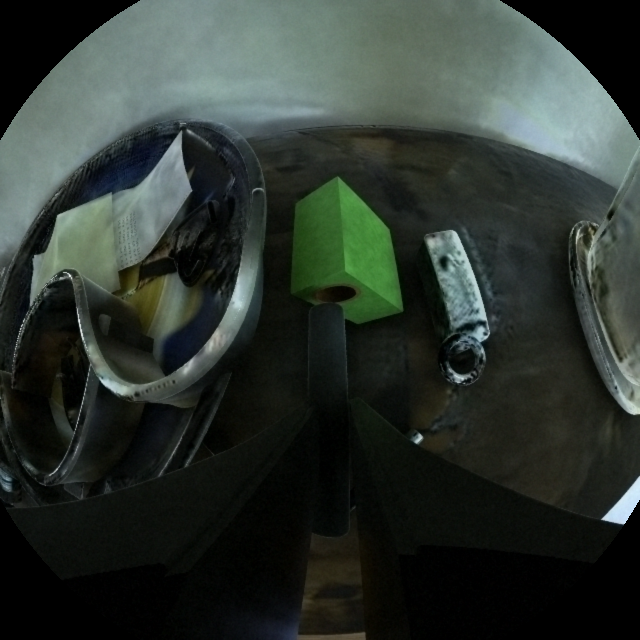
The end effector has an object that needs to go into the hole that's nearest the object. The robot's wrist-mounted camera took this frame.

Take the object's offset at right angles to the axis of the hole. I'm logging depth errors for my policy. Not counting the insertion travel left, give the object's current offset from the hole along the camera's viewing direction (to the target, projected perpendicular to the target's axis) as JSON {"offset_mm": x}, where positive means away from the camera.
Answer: {"offset_mm": -3}
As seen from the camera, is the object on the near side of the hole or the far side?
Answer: near
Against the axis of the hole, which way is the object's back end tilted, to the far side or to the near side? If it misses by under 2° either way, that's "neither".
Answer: neither
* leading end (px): [326, 307]
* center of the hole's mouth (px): [336, 294]
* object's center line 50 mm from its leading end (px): [328, 470]
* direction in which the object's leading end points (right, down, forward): [-0.01, -0.94, 0.35]
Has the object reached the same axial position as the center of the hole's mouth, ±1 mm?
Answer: no
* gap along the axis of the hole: 6 mm
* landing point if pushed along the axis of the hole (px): [325, 290]
